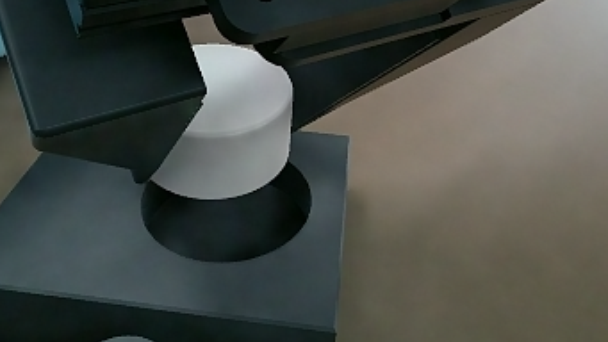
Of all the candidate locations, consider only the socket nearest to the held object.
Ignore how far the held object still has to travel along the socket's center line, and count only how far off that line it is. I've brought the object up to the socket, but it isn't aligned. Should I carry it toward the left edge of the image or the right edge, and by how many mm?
The right edge, 2.8 mm

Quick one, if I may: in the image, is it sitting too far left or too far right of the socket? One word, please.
left

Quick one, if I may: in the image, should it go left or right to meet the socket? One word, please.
right

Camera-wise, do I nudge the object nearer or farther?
nearer

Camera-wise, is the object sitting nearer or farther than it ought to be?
farther

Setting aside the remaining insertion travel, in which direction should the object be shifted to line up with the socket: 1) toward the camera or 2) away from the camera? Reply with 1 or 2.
1

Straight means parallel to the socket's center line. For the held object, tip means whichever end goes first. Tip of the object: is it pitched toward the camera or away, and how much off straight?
Away, 4°
